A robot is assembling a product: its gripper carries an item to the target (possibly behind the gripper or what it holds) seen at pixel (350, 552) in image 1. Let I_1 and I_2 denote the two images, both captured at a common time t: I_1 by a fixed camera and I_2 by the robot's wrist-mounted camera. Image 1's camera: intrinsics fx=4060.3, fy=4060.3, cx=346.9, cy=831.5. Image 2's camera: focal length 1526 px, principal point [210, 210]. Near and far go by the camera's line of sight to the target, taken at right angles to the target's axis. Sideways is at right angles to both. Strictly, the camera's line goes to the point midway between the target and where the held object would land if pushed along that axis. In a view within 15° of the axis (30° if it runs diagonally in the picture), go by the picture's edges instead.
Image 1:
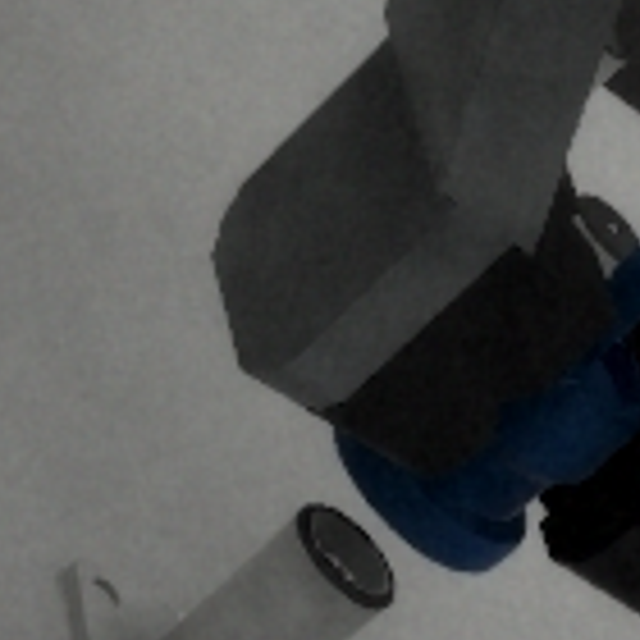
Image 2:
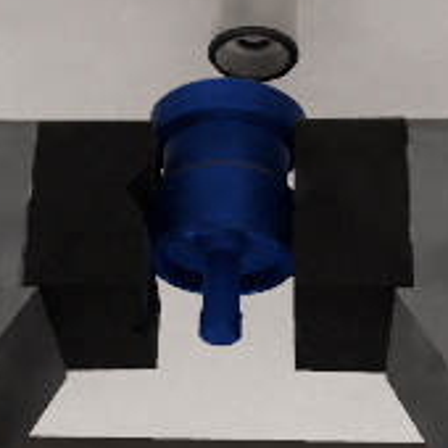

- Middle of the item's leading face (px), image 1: [411, 488]
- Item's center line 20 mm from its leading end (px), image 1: [632, 288]
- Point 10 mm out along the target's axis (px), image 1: [459, 454]
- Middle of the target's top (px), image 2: [253, 58]
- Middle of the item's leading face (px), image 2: [228, 119]
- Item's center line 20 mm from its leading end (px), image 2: [221, 314]
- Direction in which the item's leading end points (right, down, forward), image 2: [0.03, -0.87, 0.50]
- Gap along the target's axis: 4.2 mm
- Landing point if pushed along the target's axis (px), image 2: [229, 81]
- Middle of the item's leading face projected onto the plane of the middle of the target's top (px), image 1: [366, 528]
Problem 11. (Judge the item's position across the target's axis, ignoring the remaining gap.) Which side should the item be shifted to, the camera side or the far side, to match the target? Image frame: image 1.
The camera side, 4.4 mm.
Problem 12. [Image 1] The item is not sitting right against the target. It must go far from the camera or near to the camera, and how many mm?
Near to the camera, by 4.4 mm.
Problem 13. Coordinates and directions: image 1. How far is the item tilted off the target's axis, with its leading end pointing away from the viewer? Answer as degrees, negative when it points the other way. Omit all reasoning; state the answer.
+1
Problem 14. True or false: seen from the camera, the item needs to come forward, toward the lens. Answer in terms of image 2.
True
